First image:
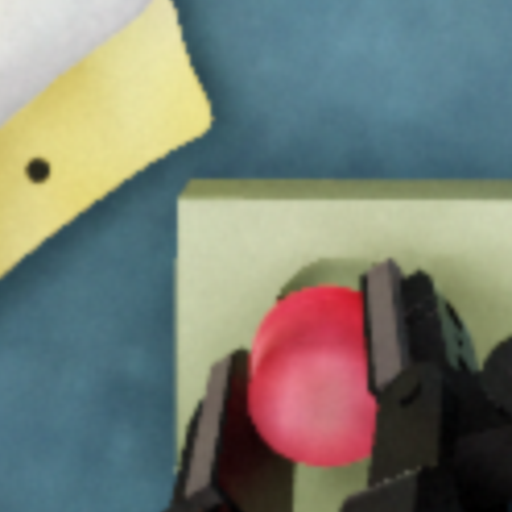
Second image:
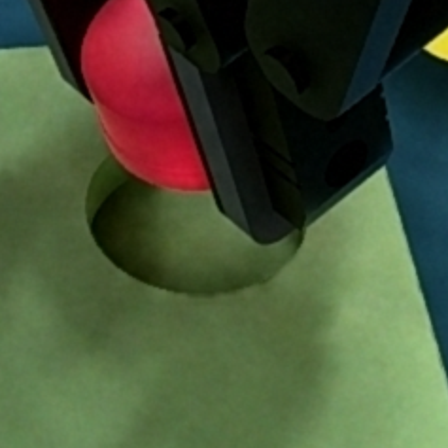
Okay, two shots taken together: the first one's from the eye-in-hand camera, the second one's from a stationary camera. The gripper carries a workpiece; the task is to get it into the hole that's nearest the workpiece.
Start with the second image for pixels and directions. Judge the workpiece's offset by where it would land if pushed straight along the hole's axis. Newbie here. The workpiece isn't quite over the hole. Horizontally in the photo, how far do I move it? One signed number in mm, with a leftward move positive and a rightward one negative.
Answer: +2.0 mm

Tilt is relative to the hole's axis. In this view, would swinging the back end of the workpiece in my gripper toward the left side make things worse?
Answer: Yes

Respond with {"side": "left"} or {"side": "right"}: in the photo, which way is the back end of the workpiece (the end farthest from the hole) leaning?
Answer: {"side": "left"}

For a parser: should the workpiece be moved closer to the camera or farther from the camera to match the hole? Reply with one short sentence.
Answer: It should be moved closer to the camera.

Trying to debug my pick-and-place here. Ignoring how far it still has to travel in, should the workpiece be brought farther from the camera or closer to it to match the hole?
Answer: Closer

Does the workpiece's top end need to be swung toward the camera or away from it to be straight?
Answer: The top end needs to be swung away from the camera.

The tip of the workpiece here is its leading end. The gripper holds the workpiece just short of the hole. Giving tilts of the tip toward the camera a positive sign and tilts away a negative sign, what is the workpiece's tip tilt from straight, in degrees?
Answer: -3.0°
